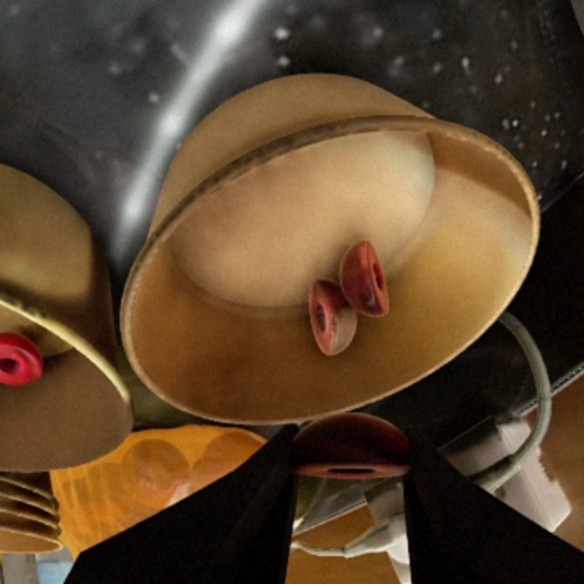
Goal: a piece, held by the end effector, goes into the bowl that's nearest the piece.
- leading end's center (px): (351, 415)
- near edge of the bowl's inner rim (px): (299, 149)
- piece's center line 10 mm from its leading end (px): (351, 449)
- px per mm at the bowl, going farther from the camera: 1.6
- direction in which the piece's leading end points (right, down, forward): [-0.01, -0.84, 0.55]
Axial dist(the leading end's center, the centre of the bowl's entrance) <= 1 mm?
no
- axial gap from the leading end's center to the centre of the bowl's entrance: 26.7 mm
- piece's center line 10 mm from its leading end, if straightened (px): (363, 446)
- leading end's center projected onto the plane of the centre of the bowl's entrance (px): (323, 340)
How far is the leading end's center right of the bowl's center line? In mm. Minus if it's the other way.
-10.6
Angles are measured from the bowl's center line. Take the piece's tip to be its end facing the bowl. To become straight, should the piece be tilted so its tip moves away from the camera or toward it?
It should be tilted so its tip moves away from the camera.
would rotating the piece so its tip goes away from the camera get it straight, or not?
yes
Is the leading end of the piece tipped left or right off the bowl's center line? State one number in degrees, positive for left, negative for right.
-20
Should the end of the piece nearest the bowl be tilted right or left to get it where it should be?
left
